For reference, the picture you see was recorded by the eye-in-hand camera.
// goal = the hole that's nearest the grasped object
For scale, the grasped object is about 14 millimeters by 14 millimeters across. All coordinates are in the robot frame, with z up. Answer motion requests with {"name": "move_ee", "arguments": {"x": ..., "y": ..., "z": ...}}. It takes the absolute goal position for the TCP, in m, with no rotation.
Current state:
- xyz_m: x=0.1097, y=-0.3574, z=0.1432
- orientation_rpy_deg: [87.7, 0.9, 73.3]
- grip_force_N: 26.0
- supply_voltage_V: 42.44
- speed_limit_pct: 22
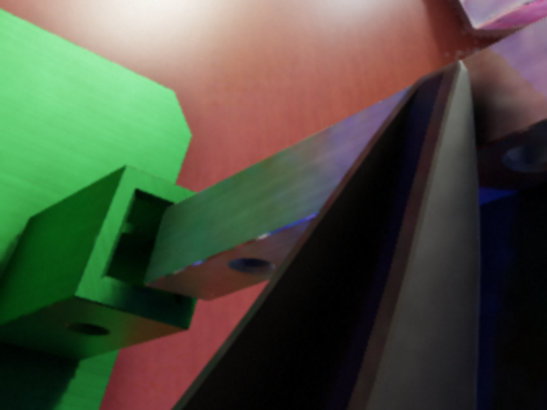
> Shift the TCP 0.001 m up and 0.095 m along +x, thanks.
{"name": "move_ee", "arguments": {"x": 0.2047, "y": -0.3574, "z": 0.1442}}
